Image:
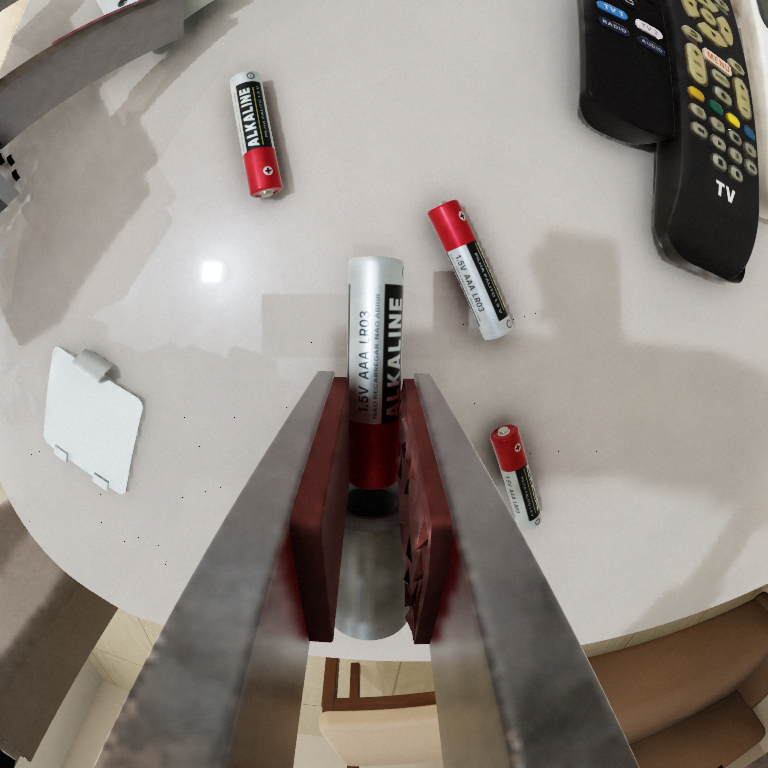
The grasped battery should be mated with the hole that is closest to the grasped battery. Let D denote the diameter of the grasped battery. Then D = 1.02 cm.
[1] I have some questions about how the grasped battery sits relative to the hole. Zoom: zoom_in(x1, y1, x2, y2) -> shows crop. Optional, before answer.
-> zoom_in(240, 310, 540, 610)
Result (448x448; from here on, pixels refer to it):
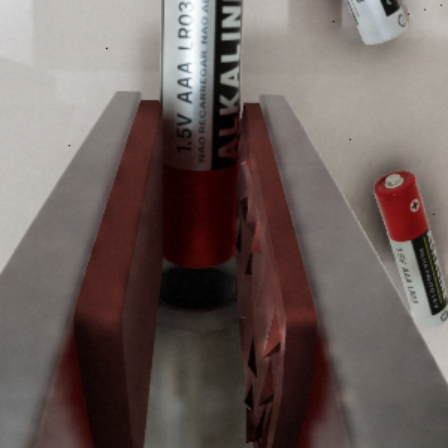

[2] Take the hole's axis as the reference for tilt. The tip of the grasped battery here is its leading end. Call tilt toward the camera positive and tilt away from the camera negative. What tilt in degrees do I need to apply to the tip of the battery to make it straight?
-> -5°

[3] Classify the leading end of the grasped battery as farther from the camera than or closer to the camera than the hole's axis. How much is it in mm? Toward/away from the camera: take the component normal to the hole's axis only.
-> Farther, 2.2 mm

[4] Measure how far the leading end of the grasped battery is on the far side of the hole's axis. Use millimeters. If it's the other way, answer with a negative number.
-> 2.2

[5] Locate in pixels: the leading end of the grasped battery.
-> (197, 260)

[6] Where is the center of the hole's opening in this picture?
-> (194, 286)

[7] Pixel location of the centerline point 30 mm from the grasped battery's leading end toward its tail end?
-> (201, 38)

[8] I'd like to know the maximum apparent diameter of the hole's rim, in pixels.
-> 81 px

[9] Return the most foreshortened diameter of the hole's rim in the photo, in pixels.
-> 44 px

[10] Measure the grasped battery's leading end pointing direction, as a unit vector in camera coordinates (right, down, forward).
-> [-0.02, 0.98, 0.20]

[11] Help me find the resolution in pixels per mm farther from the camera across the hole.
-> 4.0

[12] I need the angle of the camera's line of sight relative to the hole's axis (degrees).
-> 56°

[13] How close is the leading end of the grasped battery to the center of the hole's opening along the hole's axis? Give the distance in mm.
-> 2.9 mm

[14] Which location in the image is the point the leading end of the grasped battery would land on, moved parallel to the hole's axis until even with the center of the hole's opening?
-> (196, 277)

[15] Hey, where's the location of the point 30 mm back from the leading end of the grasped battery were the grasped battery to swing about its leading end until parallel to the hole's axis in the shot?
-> (202, 40)

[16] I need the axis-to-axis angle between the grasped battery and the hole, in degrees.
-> 5°
